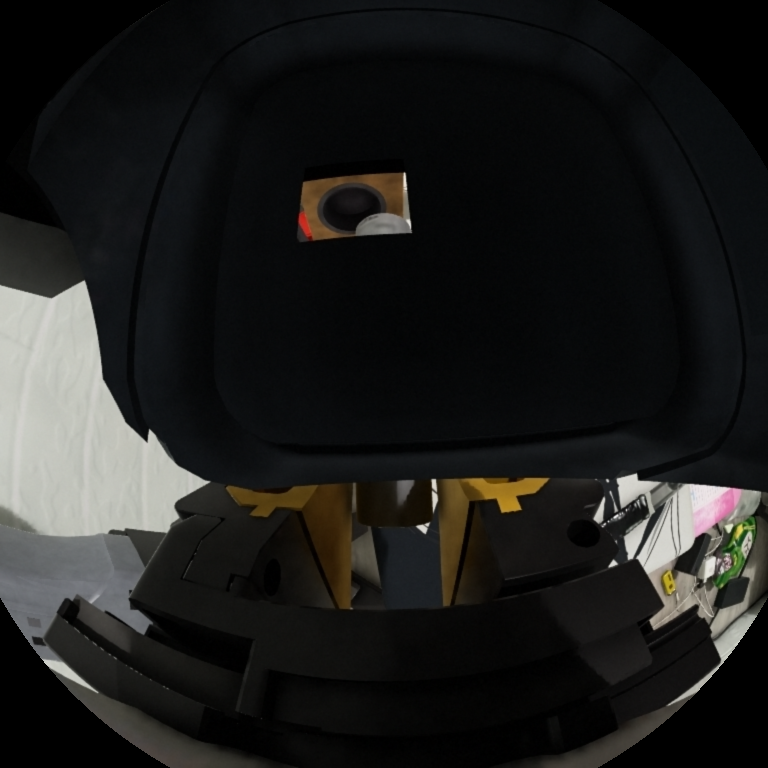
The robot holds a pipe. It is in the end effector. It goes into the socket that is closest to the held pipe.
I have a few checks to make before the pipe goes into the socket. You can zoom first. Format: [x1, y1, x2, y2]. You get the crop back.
[270, 70, 470, 270]
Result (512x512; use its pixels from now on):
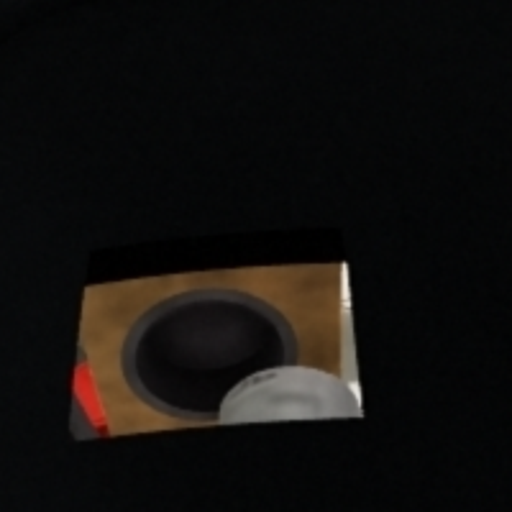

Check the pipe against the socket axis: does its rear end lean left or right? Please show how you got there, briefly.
Leading end at (290, 416)
10 mm back along its center line: (292, 454)
If it were straight, that would be at (295, 452)
The difference has a component of 4.0 px left
At about 5.56 px/mm, that's 4.0 / 5.56 = 0.7 mm
Its rear end leans asin(0.7 / 10) = 4° that way, so its leading end points right
Answer: Left

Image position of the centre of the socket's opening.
(209, 359)

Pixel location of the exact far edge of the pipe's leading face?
(292, 461)

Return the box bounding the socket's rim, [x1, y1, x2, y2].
[135, 300, 284, 411]

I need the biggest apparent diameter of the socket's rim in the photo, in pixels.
149

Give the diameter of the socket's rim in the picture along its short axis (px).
111

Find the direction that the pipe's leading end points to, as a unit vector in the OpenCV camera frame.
[-0.03, -0.96, 0.28]

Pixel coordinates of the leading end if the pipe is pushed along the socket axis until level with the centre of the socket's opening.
(279, 348)

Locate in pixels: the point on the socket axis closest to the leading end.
(214, 427)
